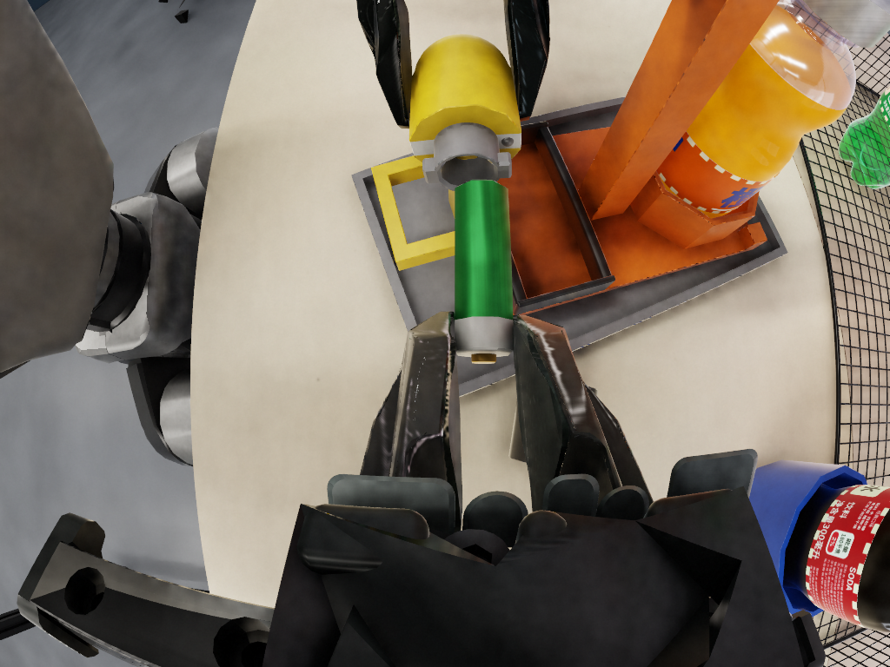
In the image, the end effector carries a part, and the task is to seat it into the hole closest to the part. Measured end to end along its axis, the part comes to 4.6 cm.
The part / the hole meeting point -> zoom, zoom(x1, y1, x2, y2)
zoom(310, 10, 650, 350)
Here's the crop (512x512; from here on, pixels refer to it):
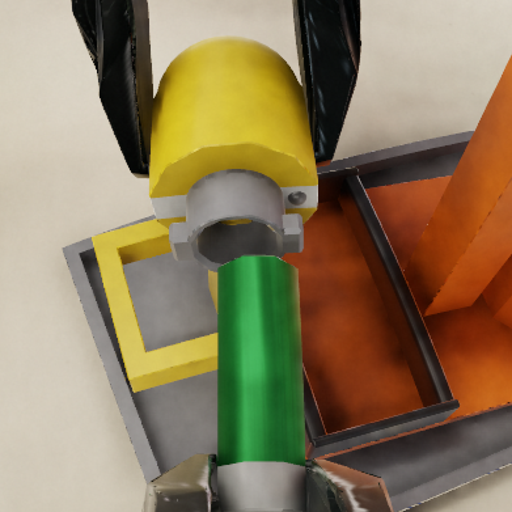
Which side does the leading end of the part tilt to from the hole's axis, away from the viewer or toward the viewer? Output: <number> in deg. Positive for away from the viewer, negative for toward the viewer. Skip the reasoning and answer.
-6.1
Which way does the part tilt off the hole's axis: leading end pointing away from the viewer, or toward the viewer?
Toward
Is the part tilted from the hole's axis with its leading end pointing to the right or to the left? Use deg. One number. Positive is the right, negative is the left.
1.7
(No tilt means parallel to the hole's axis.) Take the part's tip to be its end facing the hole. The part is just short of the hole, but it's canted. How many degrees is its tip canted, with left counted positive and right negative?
-1.7°
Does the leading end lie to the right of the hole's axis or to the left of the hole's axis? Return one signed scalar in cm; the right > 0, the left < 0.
0.3
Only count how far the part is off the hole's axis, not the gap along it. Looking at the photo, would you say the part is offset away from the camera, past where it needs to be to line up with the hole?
No
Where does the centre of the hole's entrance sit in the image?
(237, 247)
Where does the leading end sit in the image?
(257, 271)
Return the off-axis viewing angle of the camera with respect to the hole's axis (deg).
53.5 degrees
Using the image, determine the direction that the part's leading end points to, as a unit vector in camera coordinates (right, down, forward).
[0.01, -0.99, 0.16]
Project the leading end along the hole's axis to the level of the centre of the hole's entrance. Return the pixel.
(253, 225)
